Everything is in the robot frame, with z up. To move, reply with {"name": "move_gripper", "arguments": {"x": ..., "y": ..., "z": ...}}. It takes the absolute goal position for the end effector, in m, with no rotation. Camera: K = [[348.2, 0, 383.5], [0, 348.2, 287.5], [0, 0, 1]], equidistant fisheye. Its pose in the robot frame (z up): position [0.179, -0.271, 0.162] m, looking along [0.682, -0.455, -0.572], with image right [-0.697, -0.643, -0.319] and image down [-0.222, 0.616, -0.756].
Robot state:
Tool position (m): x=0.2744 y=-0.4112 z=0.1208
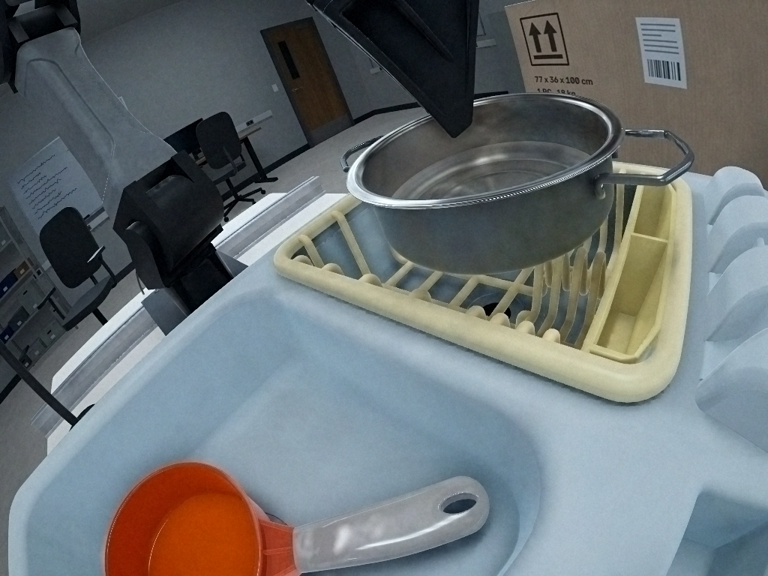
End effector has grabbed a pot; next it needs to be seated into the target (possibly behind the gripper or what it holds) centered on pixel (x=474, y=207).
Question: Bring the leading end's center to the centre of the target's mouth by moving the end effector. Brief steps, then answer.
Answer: Now at x=0.2744 y=-0.4112 z=0.1208
Move by x=0.0169 y=-0.0083 z=-0.0082
x: 0.2744 + 0.0169 = 0.2913
y: -0.4112 - 0.0083 = -0.4195
z: 0.1208 - 0.0082 = 0.1126
So: {"name": "move_gripper", "arguments": {"x": 0.2913, "y": -0.4195, "z": 0.1126}}

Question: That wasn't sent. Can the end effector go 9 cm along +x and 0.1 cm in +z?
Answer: {"name": "move_gripper", "arguments": {"x": 0.3644, "y": -0.4112, "z": 0.1218}}
